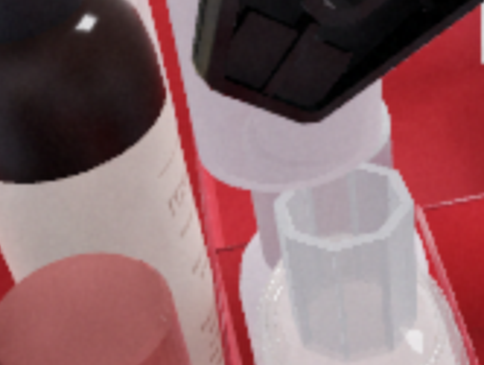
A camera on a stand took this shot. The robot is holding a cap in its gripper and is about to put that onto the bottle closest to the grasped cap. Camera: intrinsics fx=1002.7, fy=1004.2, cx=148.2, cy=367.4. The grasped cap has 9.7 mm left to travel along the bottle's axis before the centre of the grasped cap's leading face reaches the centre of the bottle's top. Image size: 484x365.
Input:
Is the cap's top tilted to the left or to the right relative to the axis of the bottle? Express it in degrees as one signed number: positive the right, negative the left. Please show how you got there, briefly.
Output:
Bottom at [288, 135]
10 mm back along its center line: [279, 57]
If it were straight, that would be at [277, 59]
The difference has a component of 2.4 px to the right
At about 9.41 px/mm, that's 2.4 / 9.41 = 0.3 mm
Its top leans asin(0.3 / 10) = 2° that way, so its bottom points to the left
=> +2

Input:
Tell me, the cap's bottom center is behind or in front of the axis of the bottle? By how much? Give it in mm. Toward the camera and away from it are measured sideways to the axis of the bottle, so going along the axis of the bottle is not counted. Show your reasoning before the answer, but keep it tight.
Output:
Bottom at [288, 135], bottle at [342, 203]
Gap along the axis ≈ 9.7 mm
Pushed straight on, it lands at [297, 200]
Its miss has a component of 9.2 px away from the viewer
Scale that way ≈ 5.37 px/mm
Offset = 9.2 / 5.37 = 1.7 mm
=> 1.7 mm behind

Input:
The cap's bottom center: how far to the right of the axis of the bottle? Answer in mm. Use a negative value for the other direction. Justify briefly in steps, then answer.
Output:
Bottom at [288, 135], bottle at [342, 203]
Gap along the axis ≈ 9.7 mm
Pushed straight on, it lands at [297, 200]
Its miss has a component of 44.2 px to the left
Scale that way ≈ 8.41 px/mm
Offset = 44.2 / 8.41 = 5.3 mm
=> -5.3

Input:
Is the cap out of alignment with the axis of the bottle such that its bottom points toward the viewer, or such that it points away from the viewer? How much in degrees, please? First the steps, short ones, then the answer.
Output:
If it were straight, the cap would be seen about 54° from end-on
It's seen about 56° from end-on
Its top leans 56 - 54 = 2° away from the viewer, so its bottom points toward the viewer
=> 2° toward
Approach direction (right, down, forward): [0.22, 0.65, 0.73]
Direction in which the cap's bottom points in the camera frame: [0.19, 0.68, 0.71]
